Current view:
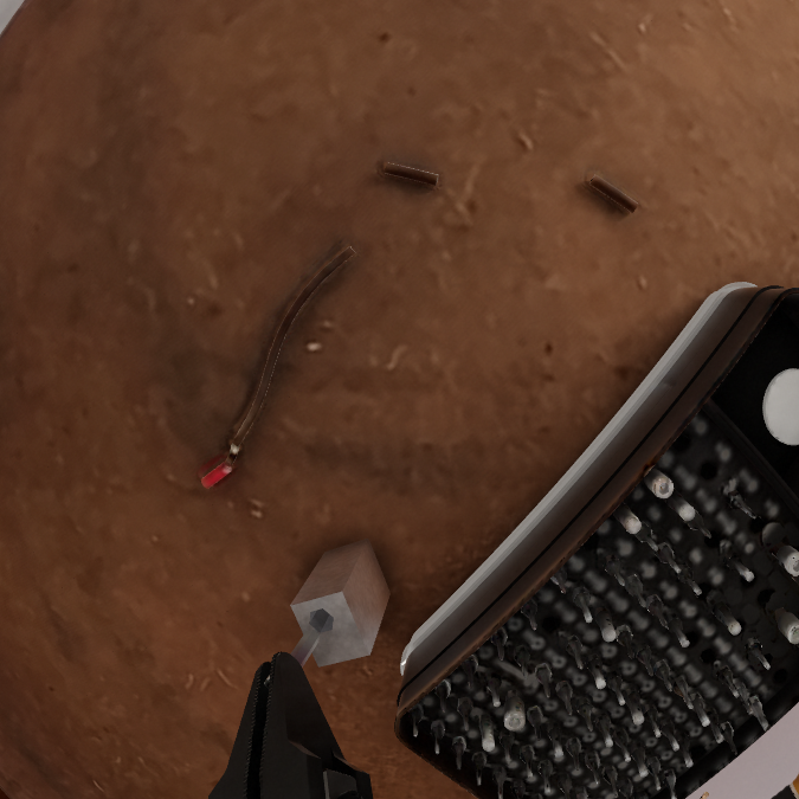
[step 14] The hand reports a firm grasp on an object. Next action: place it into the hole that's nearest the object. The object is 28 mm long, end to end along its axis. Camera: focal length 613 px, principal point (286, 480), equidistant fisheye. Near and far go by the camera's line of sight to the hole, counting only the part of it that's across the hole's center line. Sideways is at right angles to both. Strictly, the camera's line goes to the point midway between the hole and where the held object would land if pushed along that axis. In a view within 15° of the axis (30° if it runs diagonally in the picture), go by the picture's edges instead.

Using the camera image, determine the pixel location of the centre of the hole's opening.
(321, 620)
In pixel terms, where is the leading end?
(312, 636)
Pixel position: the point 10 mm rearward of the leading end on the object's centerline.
(300, 653)
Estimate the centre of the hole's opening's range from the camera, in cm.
17.1 cm
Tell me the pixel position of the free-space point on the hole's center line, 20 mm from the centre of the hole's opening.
(302, 657)
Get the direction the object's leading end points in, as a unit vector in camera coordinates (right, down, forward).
[0.34, -0.23, 0.91]
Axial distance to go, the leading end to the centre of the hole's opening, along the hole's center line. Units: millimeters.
2.9 mm
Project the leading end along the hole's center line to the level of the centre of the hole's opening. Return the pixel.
(315, 631)
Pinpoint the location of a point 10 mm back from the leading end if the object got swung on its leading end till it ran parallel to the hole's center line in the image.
(302, 654)
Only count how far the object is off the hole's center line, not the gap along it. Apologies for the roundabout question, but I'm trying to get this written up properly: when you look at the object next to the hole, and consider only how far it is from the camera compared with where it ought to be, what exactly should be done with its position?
Move it closer to the camera
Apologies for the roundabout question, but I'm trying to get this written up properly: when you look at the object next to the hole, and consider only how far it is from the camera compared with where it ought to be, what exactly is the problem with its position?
It's too far from the camera
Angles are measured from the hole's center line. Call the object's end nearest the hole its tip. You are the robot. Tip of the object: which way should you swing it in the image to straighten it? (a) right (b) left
b
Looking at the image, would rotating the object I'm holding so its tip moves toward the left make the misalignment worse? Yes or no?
No
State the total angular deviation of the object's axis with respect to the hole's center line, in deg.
3.0 degrees
